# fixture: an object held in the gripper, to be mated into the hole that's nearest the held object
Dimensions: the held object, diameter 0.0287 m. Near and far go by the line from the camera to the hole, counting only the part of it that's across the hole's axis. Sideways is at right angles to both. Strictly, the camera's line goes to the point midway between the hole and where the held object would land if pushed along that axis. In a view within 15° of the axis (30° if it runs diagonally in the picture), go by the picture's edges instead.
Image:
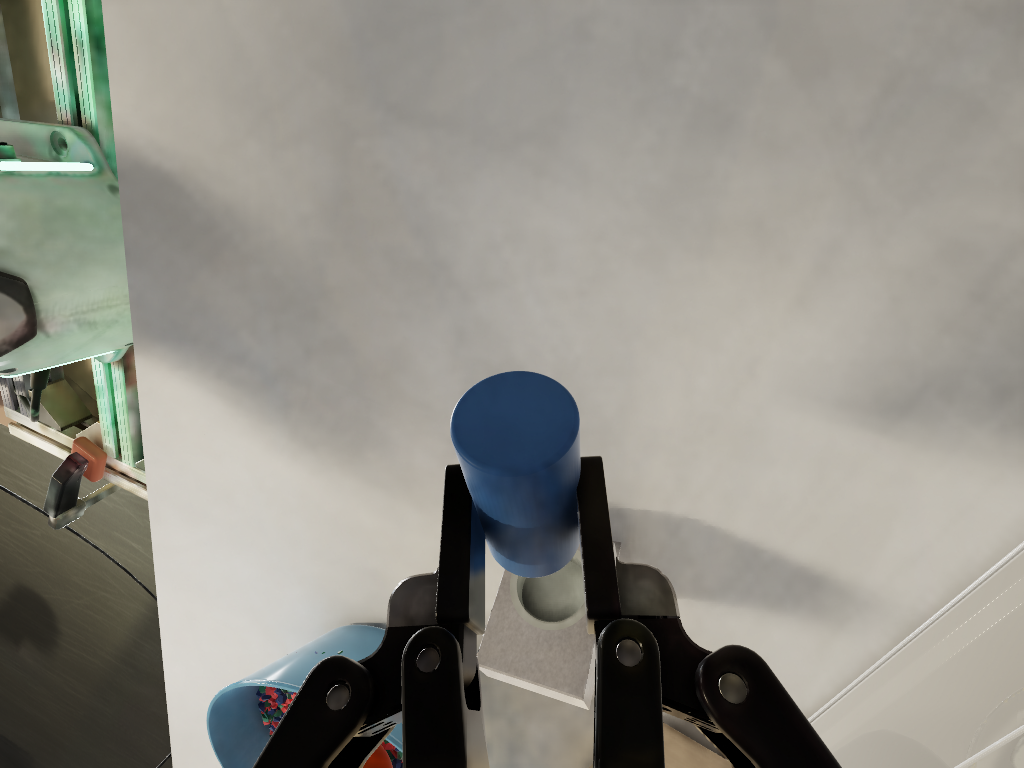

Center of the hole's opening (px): (551, 583)
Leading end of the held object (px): (533, 531)
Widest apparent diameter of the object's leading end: 94 px
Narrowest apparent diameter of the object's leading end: 89 px
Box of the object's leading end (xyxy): [486, 489, 581, 579]
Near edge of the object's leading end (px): (553, 575)
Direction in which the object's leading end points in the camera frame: [0.11, 0.65, 0.75]
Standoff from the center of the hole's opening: 64 mm
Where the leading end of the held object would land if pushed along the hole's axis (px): (563, 600)
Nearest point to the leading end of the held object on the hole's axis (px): (519, 512)

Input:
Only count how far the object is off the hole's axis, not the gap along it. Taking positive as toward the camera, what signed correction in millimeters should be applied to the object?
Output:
-8 mm

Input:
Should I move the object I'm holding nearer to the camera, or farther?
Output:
I should move it farther.

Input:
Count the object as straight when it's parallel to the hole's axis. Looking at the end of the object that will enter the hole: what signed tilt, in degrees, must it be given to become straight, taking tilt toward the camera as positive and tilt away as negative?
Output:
2°

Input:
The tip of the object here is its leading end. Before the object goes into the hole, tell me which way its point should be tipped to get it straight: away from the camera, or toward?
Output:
Toward

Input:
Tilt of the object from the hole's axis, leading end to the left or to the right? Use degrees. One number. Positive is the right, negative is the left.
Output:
-6
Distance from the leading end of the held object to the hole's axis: 8 mm
